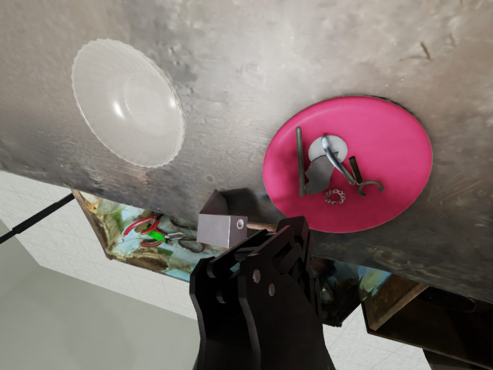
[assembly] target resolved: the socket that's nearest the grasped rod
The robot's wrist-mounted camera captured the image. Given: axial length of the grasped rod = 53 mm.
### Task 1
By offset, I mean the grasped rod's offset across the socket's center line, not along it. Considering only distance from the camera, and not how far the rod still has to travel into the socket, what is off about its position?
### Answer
It is too far from the camera
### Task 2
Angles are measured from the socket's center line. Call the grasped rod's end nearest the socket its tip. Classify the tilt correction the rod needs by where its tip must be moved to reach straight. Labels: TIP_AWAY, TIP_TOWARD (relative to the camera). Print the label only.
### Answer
TIP_TOWARD
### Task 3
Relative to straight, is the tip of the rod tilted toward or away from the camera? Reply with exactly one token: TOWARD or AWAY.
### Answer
AWAY
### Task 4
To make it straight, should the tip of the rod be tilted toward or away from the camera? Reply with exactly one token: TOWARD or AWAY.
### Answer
TOWARD
